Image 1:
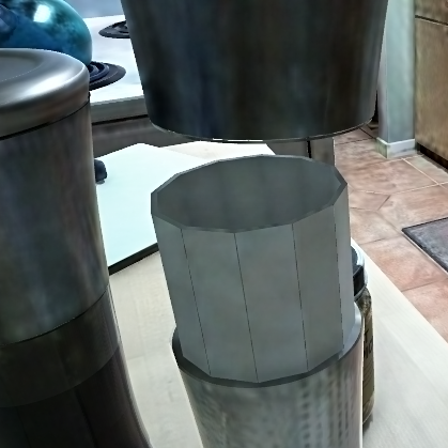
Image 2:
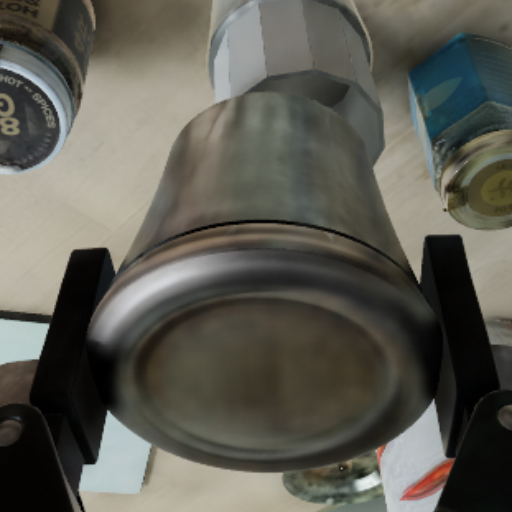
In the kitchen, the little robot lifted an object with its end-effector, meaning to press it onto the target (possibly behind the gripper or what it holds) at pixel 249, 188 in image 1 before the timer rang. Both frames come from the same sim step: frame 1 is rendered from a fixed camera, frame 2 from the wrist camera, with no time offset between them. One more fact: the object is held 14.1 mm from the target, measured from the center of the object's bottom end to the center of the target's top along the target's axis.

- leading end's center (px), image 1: (264, 113)
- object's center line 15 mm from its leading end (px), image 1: (260, 42)
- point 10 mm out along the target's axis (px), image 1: (243, 144)
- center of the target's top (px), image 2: (301, 143)
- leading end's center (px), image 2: (269, 178)
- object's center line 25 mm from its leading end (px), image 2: (267, 249)
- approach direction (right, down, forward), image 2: [-0.06, -0.68, 0.73]
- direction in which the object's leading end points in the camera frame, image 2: [0.02, -0.66, 0.75]
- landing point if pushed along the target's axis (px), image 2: (265, 142)
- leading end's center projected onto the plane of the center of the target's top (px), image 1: (271, 173)
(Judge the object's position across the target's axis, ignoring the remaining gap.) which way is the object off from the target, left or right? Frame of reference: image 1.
right
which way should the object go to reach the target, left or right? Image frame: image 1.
left
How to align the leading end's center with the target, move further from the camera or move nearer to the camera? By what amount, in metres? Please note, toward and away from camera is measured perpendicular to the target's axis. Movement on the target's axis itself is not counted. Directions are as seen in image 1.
0.0072 m nearer
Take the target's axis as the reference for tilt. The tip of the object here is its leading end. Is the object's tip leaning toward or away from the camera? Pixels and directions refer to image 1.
It's leaning toward the camera.
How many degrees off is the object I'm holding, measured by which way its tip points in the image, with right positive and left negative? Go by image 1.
-4°
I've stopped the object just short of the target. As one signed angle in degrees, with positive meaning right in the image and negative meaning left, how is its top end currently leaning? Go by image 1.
4°
